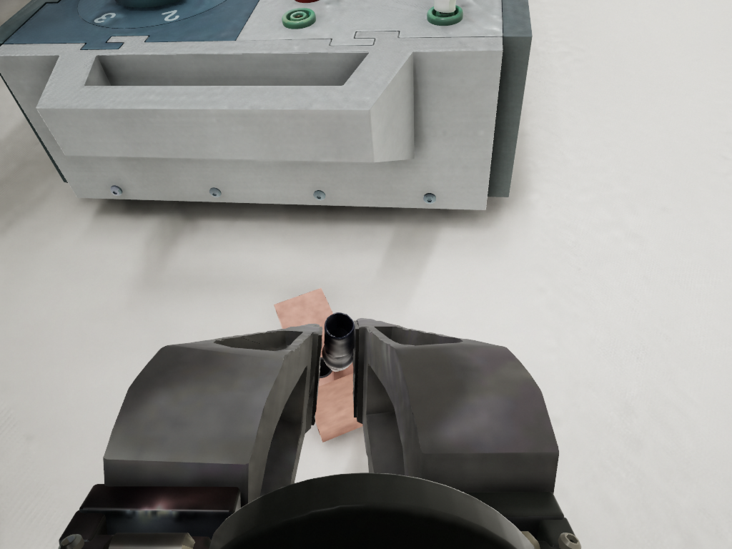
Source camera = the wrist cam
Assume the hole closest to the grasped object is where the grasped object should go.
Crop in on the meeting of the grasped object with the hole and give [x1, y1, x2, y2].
[270, 280, 390, 400]
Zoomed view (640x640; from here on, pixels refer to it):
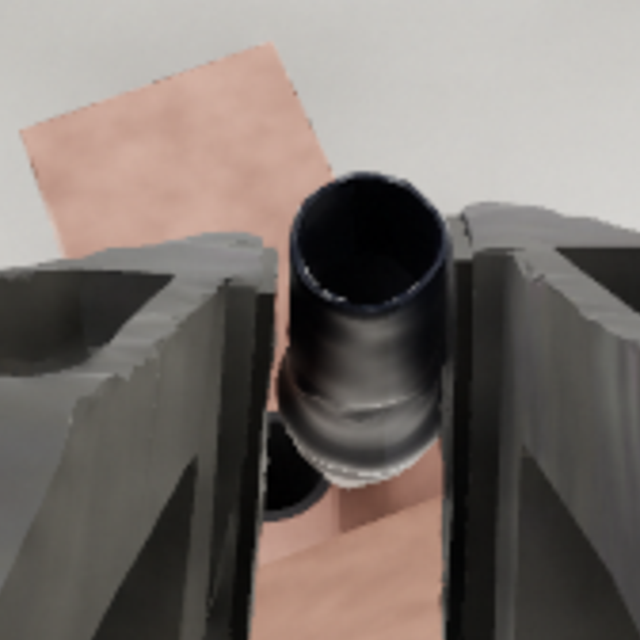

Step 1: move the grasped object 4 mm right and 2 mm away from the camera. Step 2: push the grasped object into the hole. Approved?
Not yet. That move goes the wrong way. Tilt the grasped object's upper end 3° left and 19° away from the camera, pivoting on its leading end. Move the grasped object 4 mm left and 2 mm away from the camera. Then slide it straight in.
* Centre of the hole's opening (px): (272, 465)
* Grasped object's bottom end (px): (349, 463)
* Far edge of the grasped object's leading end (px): (342, 434)
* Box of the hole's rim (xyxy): [220, 420, 324, 511]
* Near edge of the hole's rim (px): (282, 509)
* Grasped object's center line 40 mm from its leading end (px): (356, 246)
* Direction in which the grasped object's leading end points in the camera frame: [-0.06, 0.40, 0.91]

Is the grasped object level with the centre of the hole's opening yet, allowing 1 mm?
Yes
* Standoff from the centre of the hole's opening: 1 mm
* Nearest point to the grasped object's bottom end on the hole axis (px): (270, 458)
